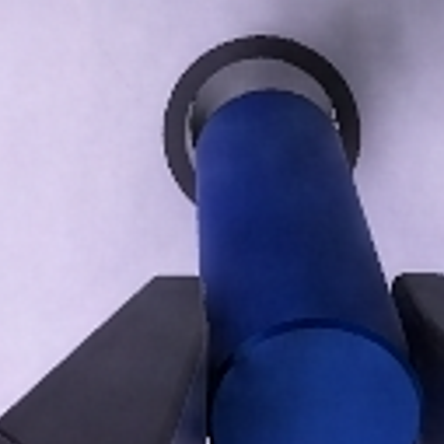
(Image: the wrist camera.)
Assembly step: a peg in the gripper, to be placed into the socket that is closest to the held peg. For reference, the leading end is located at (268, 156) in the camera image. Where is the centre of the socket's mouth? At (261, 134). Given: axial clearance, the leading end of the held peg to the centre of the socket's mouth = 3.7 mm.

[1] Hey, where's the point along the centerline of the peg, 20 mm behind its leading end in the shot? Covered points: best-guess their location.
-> (282, 238)

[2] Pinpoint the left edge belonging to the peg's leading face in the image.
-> (194, 157)

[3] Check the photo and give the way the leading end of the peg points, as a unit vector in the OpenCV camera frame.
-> [0.01, -0.30, 0.95]

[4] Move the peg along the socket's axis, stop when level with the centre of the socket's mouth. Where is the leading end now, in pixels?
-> (268, 152)

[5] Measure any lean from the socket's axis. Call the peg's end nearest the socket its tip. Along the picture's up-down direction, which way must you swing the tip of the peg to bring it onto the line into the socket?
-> Downward

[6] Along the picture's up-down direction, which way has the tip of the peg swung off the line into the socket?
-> Upward

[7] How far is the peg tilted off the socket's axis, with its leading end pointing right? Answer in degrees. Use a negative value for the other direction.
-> -4

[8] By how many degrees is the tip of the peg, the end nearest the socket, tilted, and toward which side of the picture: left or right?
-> 4° to the left

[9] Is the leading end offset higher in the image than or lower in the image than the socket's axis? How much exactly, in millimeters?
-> Lower, 2 mm
